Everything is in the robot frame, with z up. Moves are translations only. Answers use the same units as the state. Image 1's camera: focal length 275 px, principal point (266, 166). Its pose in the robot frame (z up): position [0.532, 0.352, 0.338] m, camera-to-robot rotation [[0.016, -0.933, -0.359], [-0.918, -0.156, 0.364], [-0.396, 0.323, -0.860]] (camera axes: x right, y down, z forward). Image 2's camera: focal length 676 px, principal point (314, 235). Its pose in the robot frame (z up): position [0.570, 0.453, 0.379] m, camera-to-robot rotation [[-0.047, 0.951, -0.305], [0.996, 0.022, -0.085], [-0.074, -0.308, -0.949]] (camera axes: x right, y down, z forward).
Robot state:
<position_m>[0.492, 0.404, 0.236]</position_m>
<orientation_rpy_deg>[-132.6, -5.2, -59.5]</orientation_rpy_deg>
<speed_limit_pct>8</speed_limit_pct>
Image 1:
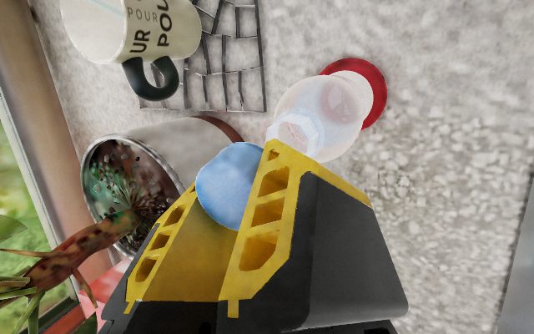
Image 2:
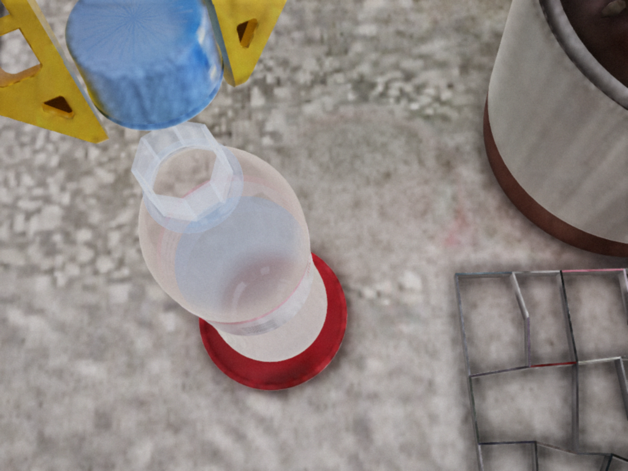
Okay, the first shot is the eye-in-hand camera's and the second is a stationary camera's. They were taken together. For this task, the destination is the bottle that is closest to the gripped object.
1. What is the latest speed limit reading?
8%
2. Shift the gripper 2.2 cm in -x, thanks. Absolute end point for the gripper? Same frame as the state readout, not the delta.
[0.470, 0.404, 0.236]
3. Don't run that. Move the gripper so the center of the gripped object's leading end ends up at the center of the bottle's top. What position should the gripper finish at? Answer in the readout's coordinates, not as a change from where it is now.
[0.498, 0.400, 0.201]
